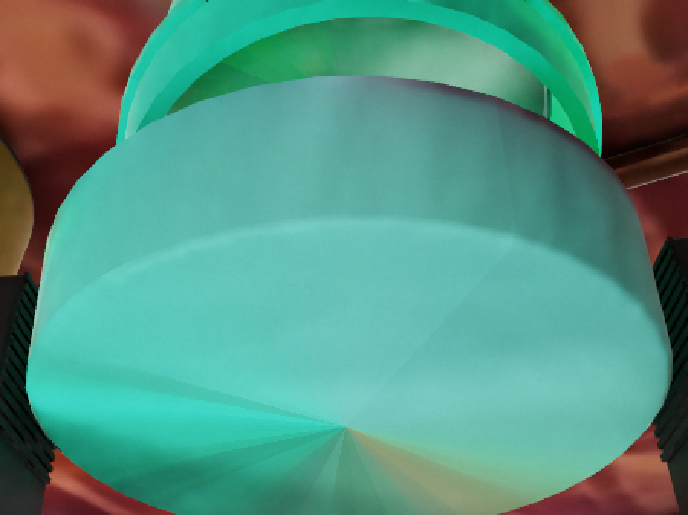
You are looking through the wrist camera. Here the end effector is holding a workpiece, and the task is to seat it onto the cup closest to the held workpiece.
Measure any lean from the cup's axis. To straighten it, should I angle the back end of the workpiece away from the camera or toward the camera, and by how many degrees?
Toward the camera, 8.7 degrees
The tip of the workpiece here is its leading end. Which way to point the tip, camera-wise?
Away from the camera.
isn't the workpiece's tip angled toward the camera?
yes
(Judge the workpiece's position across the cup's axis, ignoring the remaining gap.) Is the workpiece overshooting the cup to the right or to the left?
left
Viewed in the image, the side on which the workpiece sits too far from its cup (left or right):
Left
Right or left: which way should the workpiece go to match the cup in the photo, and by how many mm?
Right, 2.6 mm
